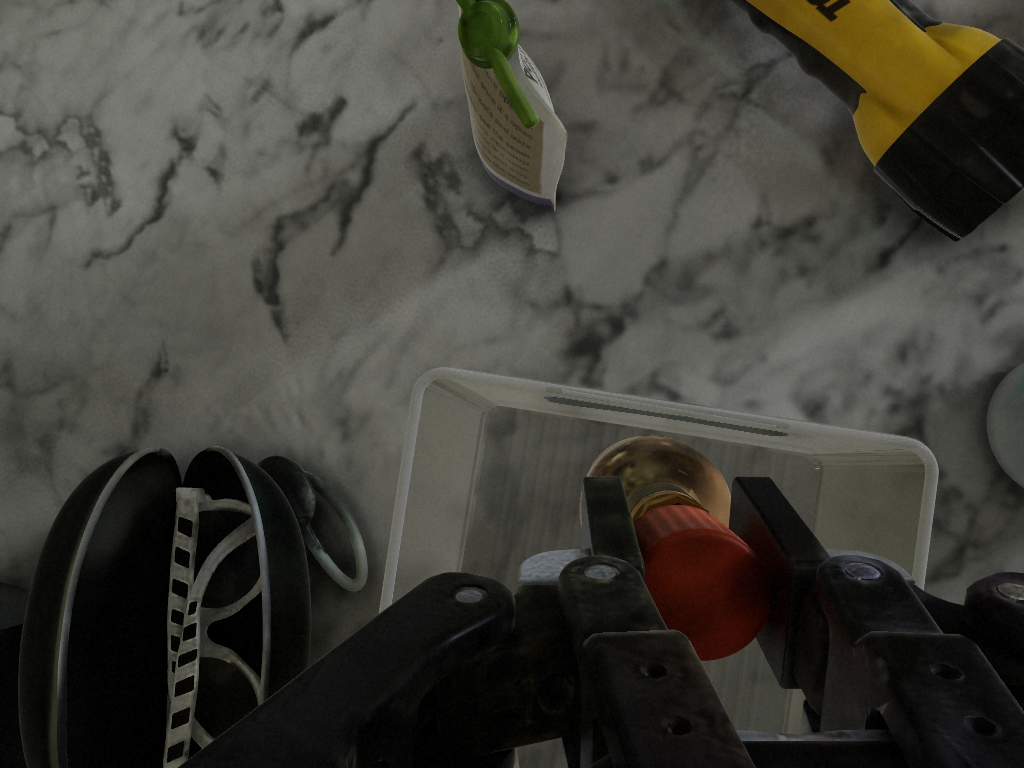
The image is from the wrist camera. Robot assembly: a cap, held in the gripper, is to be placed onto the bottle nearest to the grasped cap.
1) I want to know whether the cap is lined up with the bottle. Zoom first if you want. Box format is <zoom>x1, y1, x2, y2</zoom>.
<zoom>530, 440, 740, 650</zoom>
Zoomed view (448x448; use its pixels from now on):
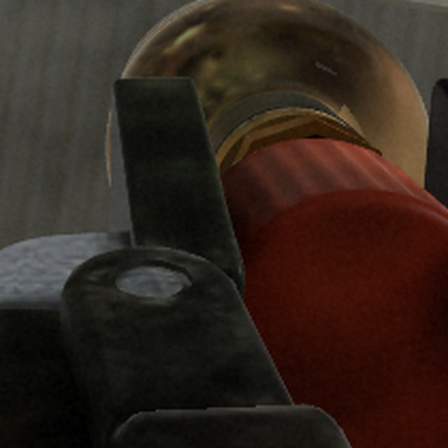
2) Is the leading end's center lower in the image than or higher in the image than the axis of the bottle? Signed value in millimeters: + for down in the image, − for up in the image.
1.0
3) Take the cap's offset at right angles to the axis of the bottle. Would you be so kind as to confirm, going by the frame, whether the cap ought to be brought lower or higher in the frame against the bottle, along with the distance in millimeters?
Higher, 1.0 mm
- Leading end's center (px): (314, 264)
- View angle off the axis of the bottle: 7°
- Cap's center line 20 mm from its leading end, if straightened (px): (334, 299)
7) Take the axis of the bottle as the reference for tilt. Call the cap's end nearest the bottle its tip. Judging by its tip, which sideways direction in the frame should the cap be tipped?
Right
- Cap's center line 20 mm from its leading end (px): (367, 351)
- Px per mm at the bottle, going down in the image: 9.6
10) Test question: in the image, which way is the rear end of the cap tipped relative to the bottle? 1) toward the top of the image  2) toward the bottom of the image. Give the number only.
2
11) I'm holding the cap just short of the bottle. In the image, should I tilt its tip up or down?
Down
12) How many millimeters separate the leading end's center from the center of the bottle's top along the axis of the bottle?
Can't tell exactly when looking along the axis: about 23 to 45 mm. A look from the side would help.
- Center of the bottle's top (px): (311, 210)
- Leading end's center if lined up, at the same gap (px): (342, 253)
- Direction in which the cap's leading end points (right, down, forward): [-0.01, -0.13, 0.99]
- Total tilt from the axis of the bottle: 14°
